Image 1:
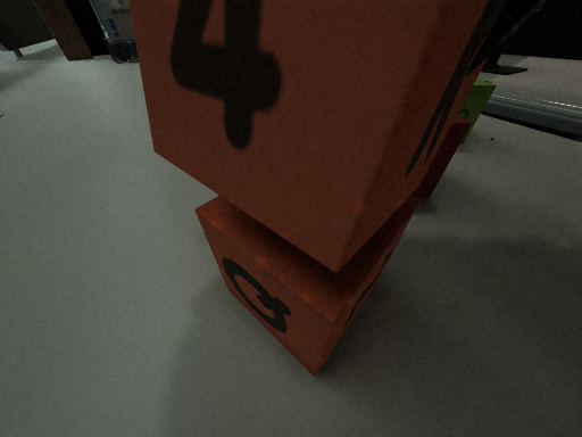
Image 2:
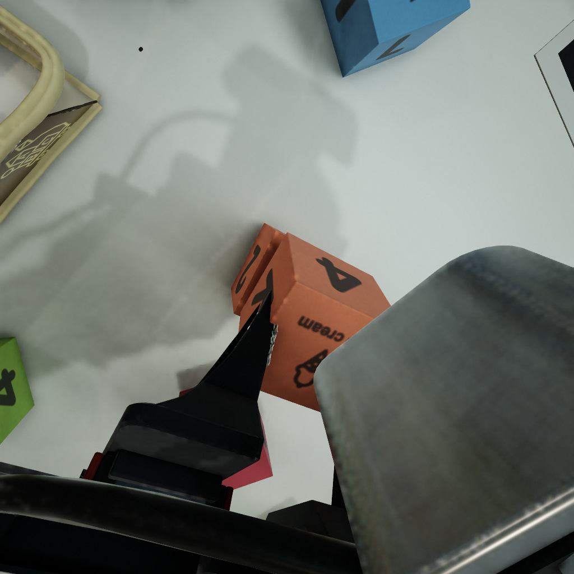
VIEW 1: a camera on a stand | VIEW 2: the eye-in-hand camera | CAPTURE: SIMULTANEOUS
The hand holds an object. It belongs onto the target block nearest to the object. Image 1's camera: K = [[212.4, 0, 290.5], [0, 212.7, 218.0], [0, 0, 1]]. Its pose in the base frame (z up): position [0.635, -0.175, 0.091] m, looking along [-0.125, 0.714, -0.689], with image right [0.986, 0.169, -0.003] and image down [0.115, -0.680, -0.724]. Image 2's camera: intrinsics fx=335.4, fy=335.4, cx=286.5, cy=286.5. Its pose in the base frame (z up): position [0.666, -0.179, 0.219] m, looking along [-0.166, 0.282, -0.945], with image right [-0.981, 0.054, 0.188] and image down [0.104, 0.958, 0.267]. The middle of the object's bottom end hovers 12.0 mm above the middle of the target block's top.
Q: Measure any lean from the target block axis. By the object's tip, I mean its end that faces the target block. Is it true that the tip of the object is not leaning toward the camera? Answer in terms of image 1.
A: No
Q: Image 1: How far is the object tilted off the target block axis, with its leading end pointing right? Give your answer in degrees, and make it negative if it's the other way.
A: -9
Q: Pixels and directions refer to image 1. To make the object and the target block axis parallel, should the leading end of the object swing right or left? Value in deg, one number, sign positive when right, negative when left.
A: +9
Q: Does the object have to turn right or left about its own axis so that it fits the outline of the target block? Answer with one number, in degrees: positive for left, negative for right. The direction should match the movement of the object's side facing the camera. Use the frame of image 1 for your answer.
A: 0
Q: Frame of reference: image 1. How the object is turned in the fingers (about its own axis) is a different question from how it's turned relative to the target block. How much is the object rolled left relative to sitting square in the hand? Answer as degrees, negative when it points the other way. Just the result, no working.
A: 0
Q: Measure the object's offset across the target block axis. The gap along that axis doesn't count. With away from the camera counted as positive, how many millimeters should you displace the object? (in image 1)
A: 1.8 mm
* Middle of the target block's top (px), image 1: (309,203)
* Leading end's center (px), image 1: (299,171)
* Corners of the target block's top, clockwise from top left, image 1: (191,209), (298,150), (421,198), (335,325)
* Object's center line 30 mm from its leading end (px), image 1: (331,18)
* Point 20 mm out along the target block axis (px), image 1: (314,139)
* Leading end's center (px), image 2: (305,294)
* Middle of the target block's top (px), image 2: (294,292)
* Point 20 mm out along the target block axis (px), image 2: (303,303)
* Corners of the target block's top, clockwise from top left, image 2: (275,230), (354,271), (311,347), (233,314)
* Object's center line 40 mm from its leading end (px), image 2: (316,343)
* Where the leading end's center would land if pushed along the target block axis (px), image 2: (300,287)
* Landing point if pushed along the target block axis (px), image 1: (298,207)
